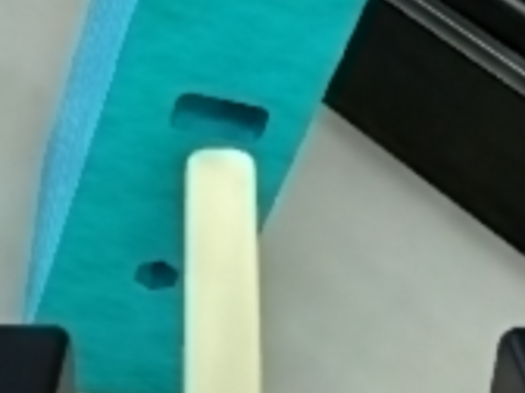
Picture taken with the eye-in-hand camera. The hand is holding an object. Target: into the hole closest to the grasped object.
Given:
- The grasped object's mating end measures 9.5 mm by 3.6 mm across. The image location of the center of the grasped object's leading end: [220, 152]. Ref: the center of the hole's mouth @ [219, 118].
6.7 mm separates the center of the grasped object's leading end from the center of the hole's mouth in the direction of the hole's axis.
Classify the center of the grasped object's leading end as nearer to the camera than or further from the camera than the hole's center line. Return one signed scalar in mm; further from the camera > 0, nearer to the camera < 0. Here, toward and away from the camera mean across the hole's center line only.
0
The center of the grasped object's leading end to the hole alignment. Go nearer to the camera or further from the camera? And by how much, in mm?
0 mm
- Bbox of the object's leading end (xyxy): [187, 146, 253, 158]
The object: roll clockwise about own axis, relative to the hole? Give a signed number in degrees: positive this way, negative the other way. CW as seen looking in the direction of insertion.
-14
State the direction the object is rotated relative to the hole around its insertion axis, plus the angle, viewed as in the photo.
counterclockwise, 14°
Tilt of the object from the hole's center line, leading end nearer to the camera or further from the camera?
Nearer
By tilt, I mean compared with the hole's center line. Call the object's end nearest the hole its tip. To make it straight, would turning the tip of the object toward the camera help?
No
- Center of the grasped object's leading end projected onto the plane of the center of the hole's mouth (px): [219, 116]
